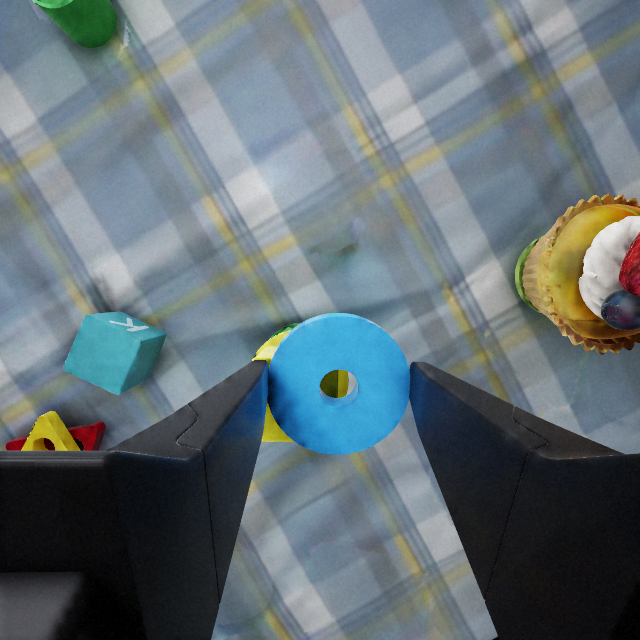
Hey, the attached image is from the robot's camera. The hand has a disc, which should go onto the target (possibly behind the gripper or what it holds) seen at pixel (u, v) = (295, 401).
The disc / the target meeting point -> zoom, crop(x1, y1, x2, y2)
crop(200, 240, 490, 530)
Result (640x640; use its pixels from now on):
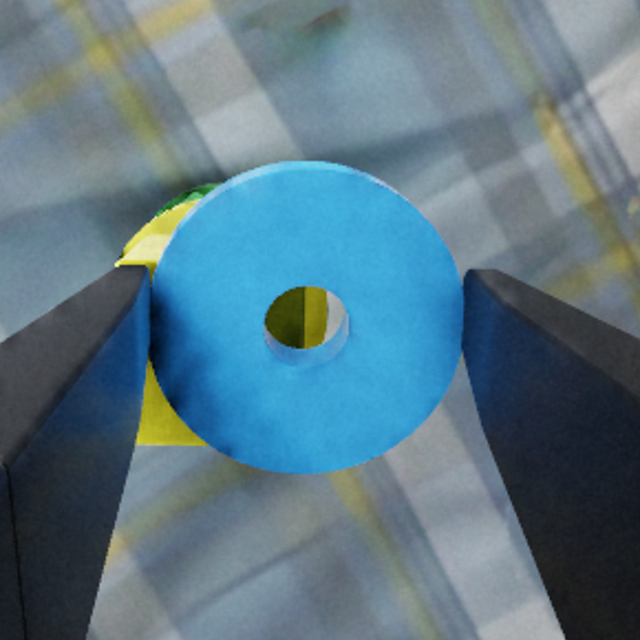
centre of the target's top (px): x=209, y=357
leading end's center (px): x=302, y=308
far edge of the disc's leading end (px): x=286, y=447
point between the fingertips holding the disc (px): x=297, y=303
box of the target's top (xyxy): [112, 260, 309, 452]
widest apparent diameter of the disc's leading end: 301 px
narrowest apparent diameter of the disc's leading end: 286 px
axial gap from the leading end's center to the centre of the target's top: 9 mm
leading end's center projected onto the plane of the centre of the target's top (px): x=300, y=295
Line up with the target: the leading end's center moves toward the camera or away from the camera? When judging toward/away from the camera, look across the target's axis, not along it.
away
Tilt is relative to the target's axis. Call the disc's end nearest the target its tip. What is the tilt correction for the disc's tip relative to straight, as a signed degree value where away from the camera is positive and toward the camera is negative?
+6°
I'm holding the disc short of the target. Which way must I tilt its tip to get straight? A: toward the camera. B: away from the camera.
B
